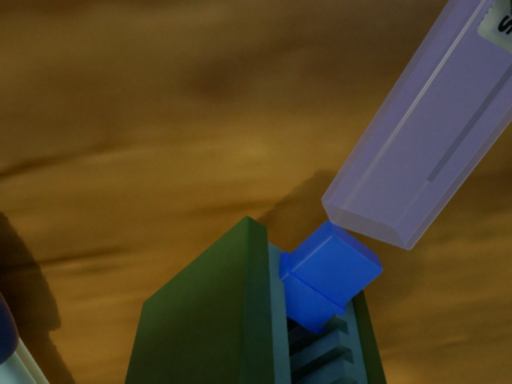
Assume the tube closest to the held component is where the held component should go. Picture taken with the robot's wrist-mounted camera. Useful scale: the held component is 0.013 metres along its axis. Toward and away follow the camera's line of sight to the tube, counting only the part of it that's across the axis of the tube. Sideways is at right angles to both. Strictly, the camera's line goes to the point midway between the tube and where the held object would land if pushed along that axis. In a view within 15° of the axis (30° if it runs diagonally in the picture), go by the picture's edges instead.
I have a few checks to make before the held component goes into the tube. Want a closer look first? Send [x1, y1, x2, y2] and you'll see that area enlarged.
[240, 134, 490, 384]
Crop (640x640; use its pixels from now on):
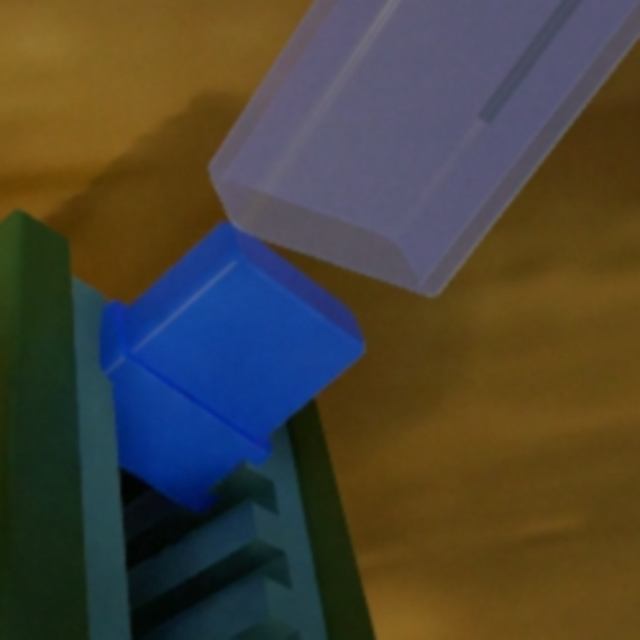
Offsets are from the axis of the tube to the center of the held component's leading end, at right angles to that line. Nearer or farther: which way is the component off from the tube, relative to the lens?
Farther
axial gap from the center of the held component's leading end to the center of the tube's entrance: 5 mm
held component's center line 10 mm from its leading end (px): (156, 409)
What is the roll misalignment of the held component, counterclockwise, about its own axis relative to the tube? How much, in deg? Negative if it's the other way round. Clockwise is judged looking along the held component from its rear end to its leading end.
7.5
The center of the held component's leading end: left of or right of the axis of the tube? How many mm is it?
0 mm
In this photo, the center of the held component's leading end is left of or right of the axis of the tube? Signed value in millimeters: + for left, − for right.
0
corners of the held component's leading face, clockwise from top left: (223, 211), (355, 310), (373, 354), (236, 252)
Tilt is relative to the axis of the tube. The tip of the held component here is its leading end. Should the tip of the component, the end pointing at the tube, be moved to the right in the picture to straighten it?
No
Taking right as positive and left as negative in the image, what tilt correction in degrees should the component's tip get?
-12.2°
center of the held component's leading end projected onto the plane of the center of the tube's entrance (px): (360, 197)
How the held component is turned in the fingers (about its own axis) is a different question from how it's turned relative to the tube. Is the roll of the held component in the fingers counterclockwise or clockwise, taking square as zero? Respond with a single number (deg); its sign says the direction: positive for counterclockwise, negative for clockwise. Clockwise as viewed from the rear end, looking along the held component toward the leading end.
6.6
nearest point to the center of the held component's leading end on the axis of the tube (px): (256, 325)
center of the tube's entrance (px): (321, 233)
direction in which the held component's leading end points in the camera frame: [0.65, -0.67, -0.35]
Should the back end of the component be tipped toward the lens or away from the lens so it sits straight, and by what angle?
Away from the lens, 7.3°
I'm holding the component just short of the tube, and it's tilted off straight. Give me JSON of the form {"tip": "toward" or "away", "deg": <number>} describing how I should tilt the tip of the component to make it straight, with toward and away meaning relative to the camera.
{"tip": "toward", "deg": 7.3}
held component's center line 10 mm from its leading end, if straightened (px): (194, 428)
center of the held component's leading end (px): (298, 283)
